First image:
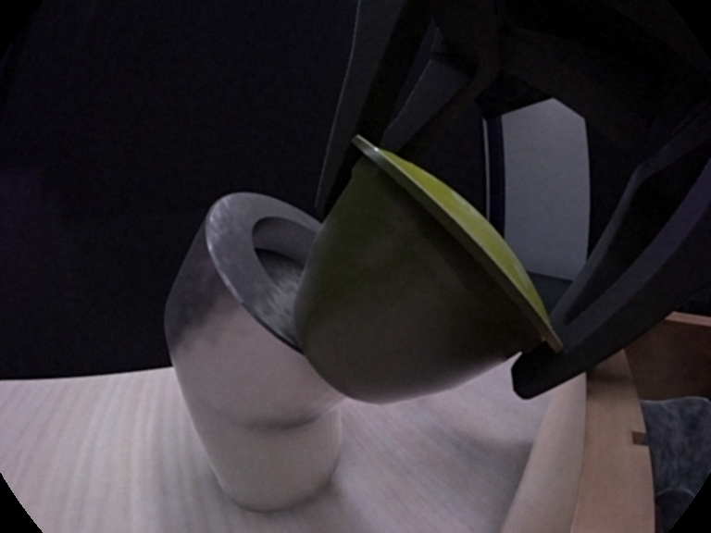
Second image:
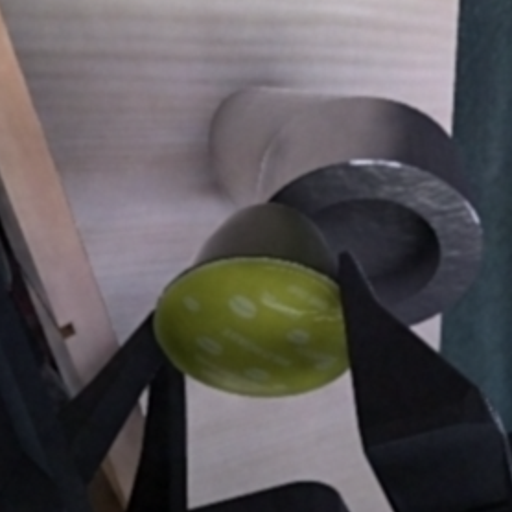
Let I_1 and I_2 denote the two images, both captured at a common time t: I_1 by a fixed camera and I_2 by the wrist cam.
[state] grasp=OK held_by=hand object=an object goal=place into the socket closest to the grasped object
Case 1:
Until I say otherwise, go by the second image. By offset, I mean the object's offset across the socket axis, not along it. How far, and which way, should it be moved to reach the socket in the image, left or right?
29 mm right
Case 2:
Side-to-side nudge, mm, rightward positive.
29 mm
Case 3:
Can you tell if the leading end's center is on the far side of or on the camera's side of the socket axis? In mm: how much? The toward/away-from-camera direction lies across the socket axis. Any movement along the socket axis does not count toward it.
camera's side, 6 mm
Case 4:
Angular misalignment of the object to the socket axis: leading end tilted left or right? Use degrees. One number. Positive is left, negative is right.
0
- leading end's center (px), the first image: (345,348)
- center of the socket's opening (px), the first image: (319,267)
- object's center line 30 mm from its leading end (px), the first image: (446,254)
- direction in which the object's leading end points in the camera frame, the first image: [-0.65, 0.69, 0.32]
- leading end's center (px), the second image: (269,238)
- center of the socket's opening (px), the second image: (365,256)
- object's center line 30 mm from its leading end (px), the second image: (260,318)
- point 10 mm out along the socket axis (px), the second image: (366,281)
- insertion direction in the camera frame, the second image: [0.04, -0.53, 0.84]
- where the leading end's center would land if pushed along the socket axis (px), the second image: (270,237)
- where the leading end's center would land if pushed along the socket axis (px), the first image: (344,349)
